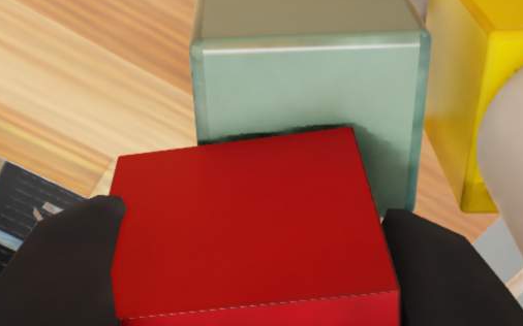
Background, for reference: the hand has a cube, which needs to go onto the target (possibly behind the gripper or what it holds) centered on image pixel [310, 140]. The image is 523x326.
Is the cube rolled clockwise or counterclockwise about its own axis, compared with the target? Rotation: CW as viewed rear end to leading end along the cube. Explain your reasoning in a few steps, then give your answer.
Across its leading end, its midline runs from (140, 236) to (358, 211)
Matched to the target, that would run from (138, 228) to (358, 220)
So it's rolled about 6° counterclockwise
=> Counterclockwise
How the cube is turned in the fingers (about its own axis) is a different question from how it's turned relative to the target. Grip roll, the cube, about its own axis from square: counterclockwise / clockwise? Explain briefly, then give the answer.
Across its leading end, its midline runs from (140, 236) to (358, 211)
Square in the fingers, that would run from (137, 220) to (357, 228)
So it's rolled about 11° counterclockwise
=> Counterclockwise
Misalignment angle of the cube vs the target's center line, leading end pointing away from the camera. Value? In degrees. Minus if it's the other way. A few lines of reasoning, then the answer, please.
Leading end at (248, 224)
10 mm back along its center line: (249, 275)
If it were straight, that would be at (249, 274)
The difference has a component of 0.5 px farther from the camera
At about 5.81 px/mm, that's 0.5 / 5.81 = 0.1 mm
Its rear end leans asin(0.1 / 10) = 1° that way, so its leading end points closer to the camera
=> -1
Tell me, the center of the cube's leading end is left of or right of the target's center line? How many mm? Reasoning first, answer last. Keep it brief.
Leading end at (248, 224), target at (310, 140)
Gap along the axis ≈ 1.5 mm
Pushed straight on, it lands at (247, 217)
Its miss has a component of 69.2 px left
Scale that way ≈ 7.32 px/mm
Offset = 69.2 / 7.32 = 9.5 mm
=> Left, 9.5 mm
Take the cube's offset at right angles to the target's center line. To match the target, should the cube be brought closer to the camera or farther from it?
Closer
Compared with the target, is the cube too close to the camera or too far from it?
Too far
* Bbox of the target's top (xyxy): [188, 36, 436, 228]
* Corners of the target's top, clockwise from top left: (188, 47), (436, 36), (416, 221), (204, 228)
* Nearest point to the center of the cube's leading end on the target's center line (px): (311, 147)
